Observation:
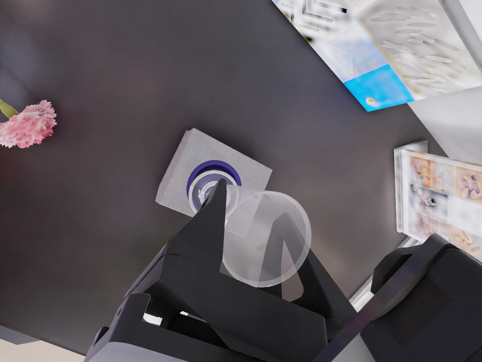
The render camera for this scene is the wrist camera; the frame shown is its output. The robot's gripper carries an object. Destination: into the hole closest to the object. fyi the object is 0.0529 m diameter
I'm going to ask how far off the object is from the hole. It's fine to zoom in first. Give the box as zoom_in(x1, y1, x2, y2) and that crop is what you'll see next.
zoom_in(150, 80, 400, 330)
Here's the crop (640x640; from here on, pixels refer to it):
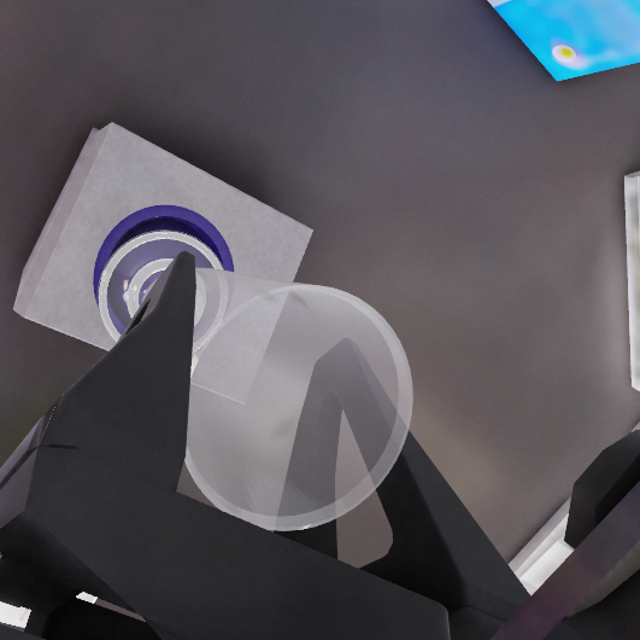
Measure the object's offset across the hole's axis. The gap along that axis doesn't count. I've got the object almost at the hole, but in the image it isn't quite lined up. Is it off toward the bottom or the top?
bottom
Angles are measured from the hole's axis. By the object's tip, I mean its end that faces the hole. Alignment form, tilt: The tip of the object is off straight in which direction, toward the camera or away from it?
The tip is off straight by 7° away from the camera.
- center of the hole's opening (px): [167, 279]
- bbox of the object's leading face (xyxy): [97, 229, 227, 360]
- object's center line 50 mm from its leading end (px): [191, 318]
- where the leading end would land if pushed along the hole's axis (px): [150, 293]
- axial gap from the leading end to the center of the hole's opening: 17.7 mm
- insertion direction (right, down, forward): [-0.41, -0.02, 0.91]
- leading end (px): [164, 295]
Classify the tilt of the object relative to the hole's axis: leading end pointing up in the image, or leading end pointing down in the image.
up
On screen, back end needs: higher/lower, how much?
Higher, 6°
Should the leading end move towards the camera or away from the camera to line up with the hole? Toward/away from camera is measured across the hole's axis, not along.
away
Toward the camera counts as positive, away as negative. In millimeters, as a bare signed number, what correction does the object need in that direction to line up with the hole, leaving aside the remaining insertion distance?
-6.0
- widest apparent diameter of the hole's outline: 126 px
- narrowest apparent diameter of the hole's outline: 119 px
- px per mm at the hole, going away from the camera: 2.2
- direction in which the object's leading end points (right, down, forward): [-0.28, -0.09, 0.96]
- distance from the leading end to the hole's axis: 9.2 mm
